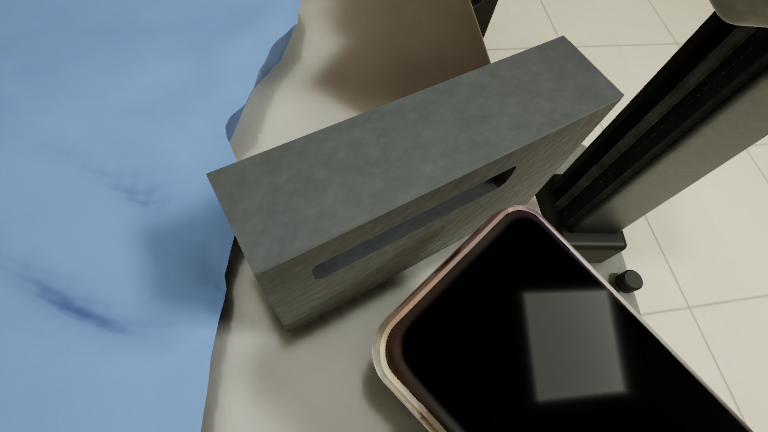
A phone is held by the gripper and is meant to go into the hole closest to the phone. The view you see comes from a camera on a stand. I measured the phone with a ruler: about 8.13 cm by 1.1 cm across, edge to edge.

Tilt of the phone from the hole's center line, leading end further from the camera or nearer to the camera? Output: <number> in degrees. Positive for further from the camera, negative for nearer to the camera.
-12.3

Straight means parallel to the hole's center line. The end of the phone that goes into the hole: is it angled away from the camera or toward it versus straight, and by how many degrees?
Toward the camera, 12.3°

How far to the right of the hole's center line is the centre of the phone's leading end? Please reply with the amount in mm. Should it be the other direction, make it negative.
-2.1

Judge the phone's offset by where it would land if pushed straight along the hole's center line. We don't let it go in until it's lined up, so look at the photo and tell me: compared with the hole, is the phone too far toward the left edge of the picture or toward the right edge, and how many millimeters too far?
Toward the left edge, 2.1 mm

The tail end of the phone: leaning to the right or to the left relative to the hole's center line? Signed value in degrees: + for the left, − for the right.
-10.0

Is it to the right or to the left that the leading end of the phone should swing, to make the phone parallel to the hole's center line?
Right
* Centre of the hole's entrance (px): (420, 220)
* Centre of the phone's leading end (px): (441, 262)
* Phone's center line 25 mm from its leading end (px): (494, 318)
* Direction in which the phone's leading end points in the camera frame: [-0.68, -0.72, 0.14]
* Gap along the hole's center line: 17.1 mm
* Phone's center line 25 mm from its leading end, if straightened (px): (485, 328)
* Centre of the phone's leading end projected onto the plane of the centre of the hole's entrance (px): (415, 222)
